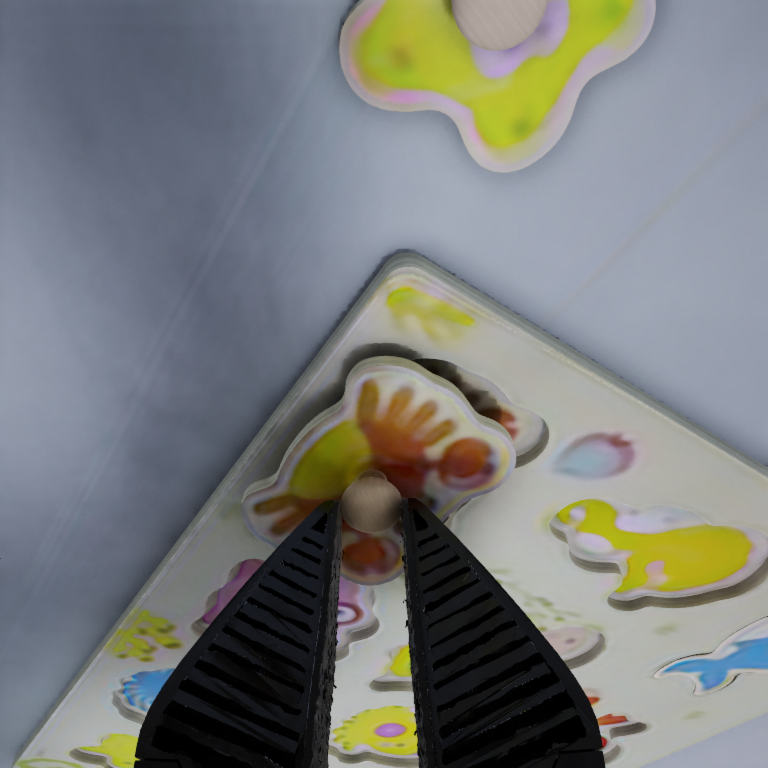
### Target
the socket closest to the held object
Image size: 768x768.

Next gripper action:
Swing the held object's back end 8° away from the camera, pivoting on its leading end. Turn it 3° counterclockwise, as seen from its back end. Move the held object 9.6 mm right and 4.9 mm away from the camera. Then slide it straight in.
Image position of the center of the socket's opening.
[417, 465]
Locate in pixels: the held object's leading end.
[376, 477]
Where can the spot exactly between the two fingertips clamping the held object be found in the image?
[371, 506]
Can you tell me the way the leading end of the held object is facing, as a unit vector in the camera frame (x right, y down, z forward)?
[-0.02, -0.53, 0.85]
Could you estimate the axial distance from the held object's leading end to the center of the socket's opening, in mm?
8.1 mm
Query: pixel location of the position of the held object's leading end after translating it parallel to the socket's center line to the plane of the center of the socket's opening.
[377, 452]
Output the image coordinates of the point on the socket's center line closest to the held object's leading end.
[419, 491]
